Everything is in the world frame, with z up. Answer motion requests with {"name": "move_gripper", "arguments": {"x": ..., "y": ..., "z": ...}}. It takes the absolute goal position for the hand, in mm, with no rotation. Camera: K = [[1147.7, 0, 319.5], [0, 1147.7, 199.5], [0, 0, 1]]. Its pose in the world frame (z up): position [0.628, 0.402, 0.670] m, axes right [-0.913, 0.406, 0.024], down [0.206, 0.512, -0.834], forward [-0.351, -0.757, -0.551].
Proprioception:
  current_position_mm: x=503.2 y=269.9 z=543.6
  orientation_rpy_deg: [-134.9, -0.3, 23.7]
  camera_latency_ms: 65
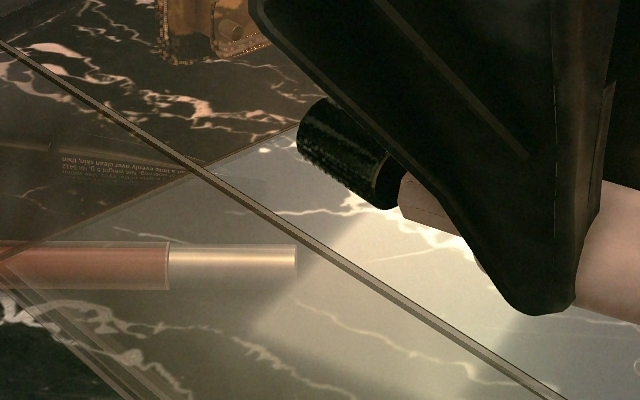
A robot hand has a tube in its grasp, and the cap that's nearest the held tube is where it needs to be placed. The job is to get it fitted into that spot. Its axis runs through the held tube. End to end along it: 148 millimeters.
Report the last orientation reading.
[-134.9, -0.3, 23.7]

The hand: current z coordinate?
543.6
